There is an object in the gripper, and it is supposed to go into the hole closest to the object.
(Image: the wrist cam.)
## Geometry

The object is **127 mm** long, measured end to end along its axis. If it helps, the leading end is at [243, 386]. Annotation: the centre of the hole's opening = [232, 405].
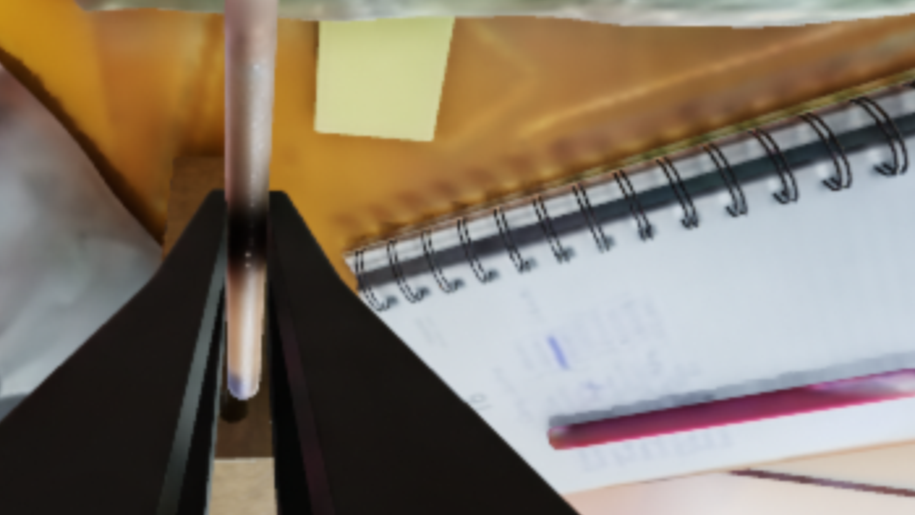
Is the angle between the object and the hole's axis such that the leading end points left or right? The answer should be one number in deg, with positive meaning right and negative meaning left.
0
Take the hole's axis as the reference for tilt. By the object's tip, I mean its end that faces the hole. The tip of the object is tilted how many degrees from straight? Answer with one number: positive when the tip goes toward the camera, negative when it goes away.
-6°
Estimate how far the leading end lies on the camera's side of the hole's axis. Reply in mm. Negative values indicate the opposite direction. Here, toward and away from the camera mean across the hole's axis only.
-2.6
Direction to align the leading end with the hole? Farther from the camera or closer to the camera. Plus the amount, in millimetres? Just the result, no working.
Closer, 2.6 mm
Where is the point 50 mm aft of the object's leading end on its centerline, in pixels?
[246, 251]
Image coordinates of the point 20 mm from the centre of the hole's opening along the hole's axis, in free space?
[233, 349]
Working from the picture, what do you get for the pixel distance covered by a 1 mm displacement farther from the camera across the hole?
4.3
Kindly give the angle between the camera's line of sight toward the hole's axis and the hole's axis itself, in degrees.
31 degrees
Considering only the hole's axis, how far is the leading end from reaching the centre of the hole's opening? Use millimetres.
2.9 mm
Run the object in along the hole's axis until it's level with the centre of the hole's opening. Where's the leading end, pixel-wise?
[243, 393]
